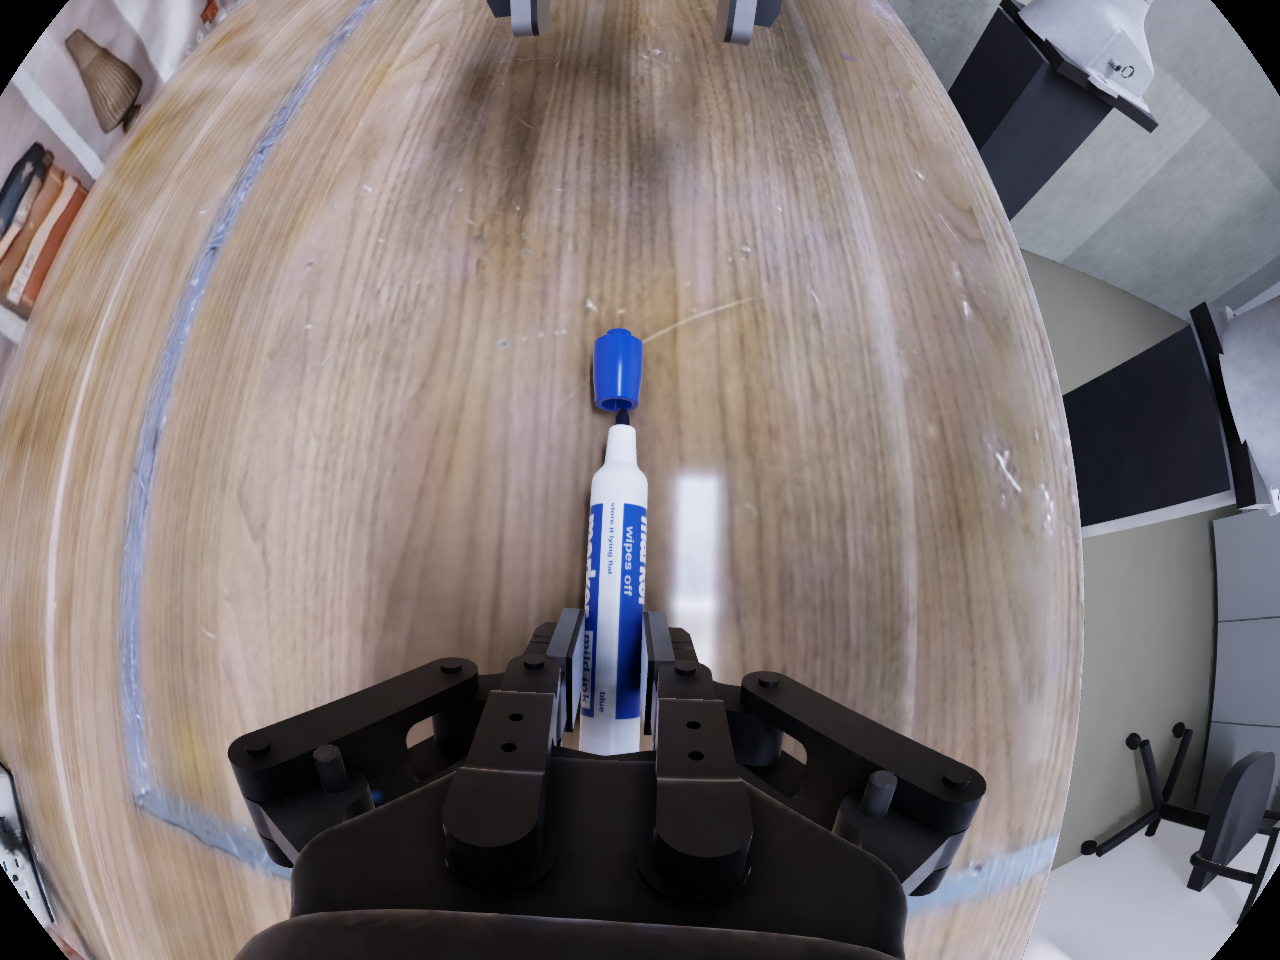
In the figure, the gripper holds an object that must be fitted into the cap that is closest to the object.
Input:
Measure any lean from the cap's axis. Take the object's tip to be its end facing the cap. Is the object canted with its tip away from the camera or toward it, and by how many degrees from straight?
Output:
Tip away from the camera, 4°
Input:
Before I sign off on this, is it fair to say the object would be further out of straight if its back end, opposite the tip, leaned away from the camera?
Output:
No
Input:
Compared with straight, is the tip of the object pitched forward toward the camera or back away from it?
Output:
The tip is pitched back away from the camera.
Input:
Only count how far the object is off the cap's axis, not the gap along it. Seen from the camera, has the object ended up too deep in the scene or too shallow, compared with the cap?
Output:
Too shallow
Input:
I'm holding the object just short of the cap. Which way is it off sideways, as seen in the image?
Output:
Right.
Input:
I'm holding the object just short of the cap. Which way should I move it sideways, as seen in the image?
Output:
Left.
